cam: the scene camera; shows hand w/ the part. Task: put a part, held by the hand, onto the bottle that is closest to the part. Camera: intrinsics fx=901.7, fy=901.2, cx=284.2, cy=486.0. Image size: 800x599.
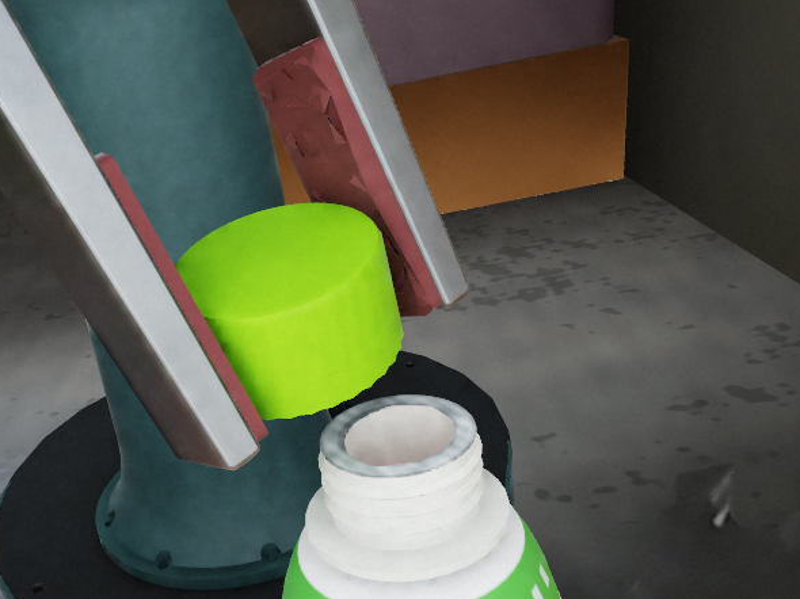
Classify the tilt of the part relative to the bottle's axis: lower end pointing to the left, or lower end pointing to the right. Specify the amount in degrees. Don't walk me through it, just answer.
Right, 5°

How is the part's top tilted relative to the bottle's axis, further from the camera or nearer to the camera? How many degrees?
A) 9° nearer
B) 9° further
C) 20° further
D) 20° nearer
A

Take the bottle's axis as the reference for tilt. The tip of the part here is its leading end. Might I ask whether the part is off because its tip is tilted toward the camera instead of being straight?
No

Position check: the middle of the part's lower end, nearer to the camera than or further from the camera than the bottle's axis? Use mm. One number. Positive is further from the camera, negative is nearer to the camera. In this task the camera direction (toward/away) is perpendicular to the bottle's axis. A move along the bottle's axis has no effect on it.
-2.2

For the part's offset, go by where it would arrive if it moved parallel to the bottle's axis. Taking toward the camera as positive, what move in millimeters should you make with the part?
-2.2 mm
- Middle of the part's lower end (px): [298, 351]
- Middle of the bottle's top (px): [396, 433]
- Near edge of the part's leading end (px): [304, 416]
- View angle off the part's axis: 57°
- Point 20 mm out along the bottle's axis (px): [384, 319]
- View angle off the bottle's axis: 59°
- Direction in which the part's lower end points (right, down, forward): [0.24, 0.71, 0.66]
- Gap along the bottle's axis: 18.0 mm
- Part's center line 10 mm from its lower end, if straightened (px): [287, 288]
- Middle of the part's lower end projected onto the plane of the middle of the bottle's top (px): [315, 452]
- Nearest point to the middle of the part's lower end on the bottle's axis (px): [385, 331]
